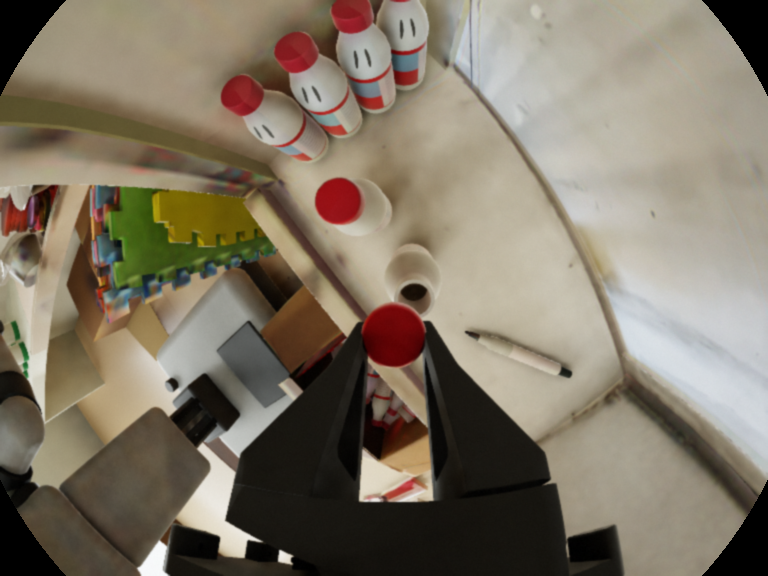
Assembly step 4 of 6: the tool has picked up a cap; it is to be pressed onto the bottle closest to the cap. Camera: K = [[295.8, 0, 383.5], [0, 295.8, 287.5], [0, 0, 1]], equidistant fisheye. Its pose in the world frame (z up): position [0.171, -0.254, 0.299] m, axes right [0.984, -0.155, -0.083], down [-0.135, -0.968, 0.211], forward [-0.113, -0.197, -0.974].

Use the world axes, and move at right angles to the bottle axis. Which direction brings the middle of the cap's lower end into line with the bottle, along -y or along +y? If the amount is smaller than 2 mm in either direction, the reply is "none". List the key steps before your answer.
Move right ≈ 8.6 mm, along [0.98, -0.18, 0.00]
Move farther from the camera ≈ -5.7 mm, along [-0.18, -0.98, 0.00]
y: 8.6 × -0.18 + -5.7 × -0.98 = 4.0 mm
=> +y
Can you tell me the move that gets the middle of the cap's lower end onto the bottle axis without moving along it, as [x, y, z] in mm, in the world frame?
[9.5, 4.1, 0.0]
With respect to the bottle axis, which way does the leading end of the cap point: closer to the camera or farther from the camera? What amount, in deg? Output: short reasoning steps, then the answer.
If it were straight, the cap would be seen about 21° from end-on
It's seen about 8° from end-on
Its rear end leans 21 - 8 = 13° closer to the camera, so its leading end points farther from the camera
=> 13 degrees farther
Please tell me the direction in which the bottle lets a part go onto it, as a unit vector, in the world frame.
[0.00, 0.00, -1.00]
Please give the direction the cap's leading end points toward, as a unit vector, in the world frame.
[-0.06, -0.21, -0.98]
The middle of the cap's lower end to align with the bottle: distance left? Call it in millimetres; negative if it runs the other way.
-8.6
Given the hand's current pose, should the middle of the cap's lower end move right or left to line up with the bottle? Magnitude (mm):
8.6 mm right
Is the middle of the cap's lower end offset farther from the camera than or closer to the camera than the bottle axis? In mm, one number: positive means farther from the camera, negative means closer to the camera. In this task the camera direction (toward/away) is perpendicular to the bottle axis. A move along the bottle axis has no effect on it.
5.7
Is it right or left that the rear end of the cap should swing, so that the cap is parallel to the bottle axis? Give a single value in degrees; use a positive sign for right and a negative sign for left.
-1
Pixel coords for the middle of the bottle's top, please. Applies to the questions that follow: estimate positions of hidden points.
(414, 299)
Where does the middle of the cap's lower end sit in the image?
(394, 331)
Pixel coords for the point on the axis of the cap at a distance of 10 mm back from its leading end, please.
(393, 335)
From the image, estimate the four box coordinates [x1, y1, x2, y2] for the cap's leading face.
[364, 301, 424, 361]
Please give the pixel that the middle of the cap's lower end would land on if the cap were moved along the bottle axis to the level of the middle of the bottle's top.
(397, 309)
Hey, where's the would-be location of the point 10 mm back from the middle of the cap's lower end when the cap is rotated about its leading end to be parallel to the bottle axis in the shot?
(393, 341)
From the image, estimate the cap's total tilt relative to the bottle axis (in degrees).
13
